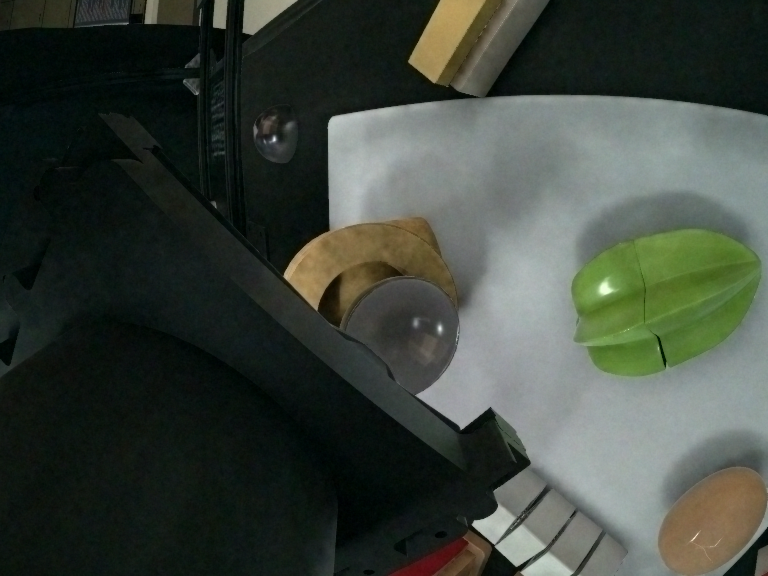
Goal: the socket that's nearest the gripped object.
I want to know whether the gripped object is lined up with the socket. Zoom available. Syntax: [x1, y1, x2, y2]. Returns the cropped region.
[310, 250, 520, 460]
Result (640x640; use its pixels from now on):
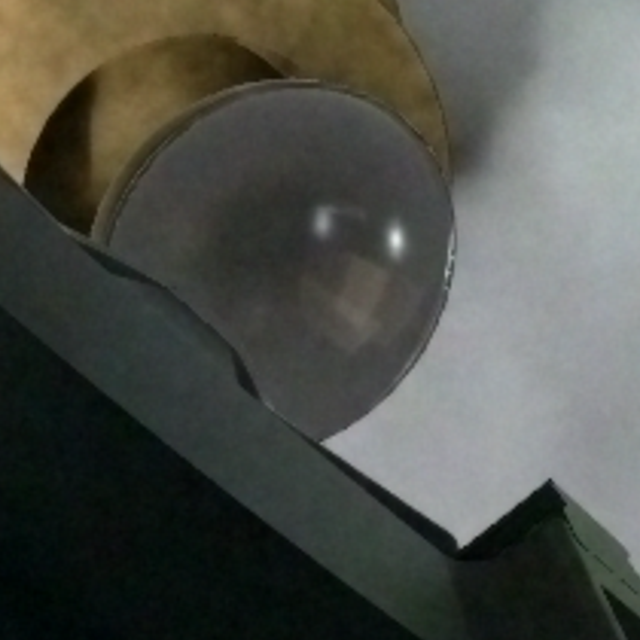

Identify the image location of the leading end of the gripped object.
(213, 221)

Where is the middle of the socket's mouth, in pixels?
(198, 208)

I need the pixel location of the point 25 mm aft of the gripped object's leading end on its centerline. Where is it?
(284, 276)

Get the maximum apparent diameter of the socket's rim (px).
350 px

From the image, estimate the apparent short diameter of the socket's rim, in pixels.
330 px

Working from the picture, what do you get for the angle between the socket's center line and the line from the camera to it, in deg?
20°

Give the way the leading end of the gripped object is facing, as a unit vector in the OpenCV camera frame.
[-0.38, -0.20, 0.90]

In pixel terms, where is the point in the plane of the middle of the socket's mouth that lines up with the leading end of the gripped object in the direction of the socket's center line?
(212, 220)

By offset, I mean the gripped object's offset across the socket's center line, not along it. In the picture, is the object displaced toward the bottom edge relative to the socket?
Yes

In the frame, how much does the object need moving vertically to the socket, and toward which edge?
2.0 mm, toward the top edge

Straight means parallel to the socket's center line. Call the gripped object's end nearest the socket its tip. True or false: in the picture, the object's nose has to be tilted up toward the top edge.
False

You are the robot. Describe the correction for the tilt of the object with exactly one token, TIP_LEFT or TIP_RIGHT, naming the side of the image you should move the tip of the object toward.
TIP_RIGHT

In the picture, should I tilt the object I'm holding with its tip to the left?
No
